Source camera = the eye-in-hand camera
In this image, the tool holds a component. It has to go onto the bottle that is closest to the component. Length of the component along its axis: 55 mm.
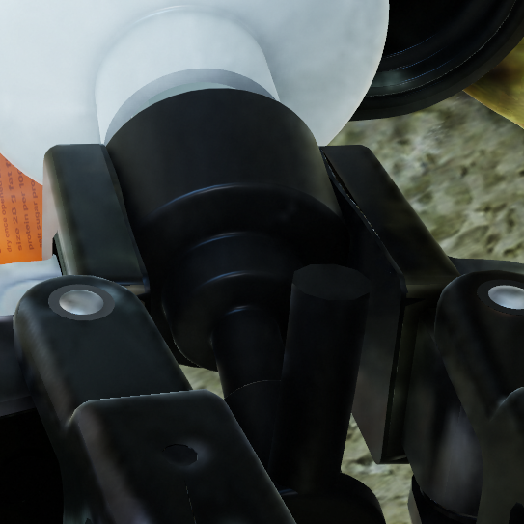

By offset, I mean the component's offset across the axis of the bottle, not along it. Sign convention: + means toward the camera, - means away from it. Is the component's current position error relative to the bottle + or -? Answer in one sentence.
The error is +.
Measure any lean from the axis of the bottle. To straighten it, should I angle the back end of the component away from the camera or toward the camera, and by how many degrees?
Toward the camera, 4 degrees
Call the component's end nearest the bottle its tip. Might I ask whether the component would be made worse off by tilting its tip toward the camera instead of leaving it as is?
Yes
